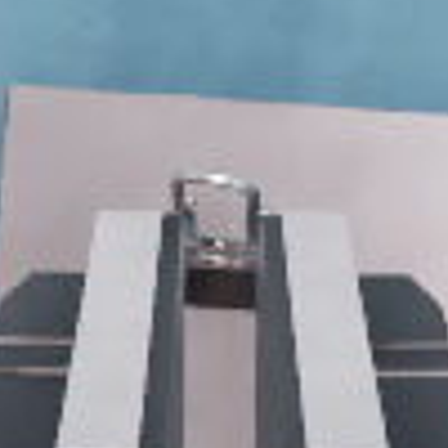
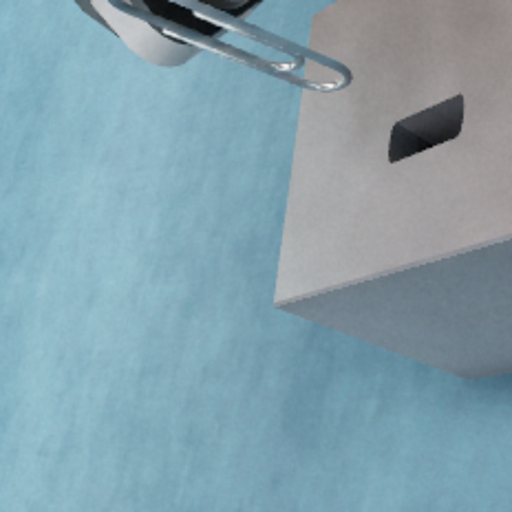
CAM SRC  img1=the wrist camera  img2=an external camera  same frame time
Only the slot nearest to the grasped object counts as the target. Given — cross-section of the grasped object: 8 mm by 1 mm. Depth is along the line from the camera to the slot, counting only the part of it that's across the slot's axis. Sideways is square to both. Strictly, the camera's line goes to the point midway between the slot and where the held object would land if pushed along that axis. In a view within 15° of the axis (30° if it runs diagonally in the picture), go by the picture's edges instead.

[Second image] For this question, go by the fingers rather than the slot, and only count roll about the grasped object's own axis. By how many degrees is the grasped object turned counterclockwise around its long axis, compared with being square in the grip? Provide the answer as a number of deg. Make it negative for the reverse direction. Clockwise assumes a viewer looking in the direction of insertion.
-10
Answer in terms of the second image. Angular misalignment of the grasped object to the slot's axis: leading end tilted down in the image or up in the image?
Up
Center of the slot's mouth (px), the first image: (227, 279)
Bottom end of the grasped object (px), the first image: (219, 260)
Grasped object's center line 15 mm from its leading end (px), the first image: (219, 220)
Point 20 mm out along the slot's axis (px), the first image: (206, 253)
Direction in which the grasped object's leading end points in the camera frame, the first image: [-0.03, 0.16, 0.99]
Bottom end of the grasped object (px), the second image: (345, 85)
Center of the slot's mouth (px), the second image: (425, 129)
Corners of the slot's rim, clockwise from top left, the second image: (391, 124), (465, 91), (461, 135), (386, 165)
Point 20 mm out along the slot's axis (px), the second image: (298, 51)
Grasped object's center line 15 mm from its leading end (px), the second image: (229, 37)
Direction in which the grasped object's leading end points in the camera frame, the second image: [0.75, 0.13, 0.64]
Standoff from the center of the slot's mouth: 12.7 mm
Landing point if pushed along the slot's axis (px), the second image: (422, 132)
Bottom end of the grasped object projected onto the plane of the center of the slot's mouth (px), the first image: (232, 276)
